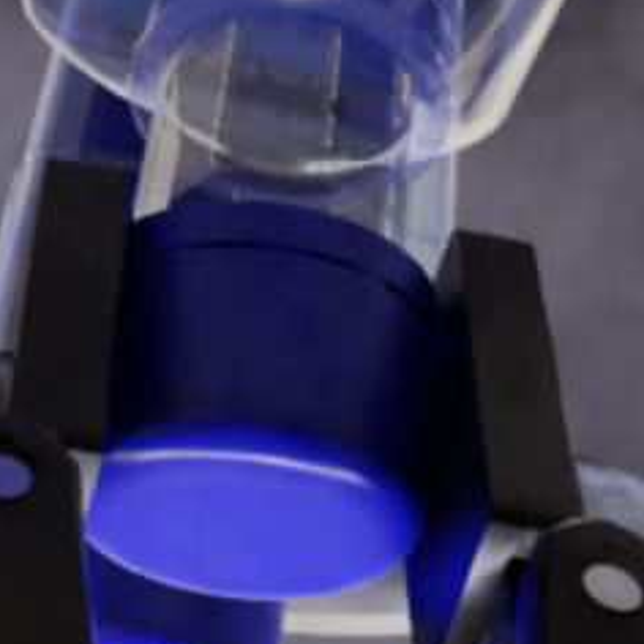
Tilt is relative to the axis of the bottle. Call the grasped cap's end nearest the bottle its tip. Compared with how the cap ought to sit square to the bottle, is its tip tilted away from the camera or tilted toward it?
Toward it
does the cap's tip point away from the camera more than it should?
no
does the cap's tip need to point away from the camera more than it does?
yes
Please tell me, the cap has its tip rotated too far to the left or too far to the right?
Too far to the left.
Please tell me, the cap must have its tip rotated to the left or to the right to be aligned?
To the right.
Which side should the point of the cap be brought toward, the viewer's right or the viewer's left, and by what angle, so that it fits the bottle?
The viewer's right, 2°
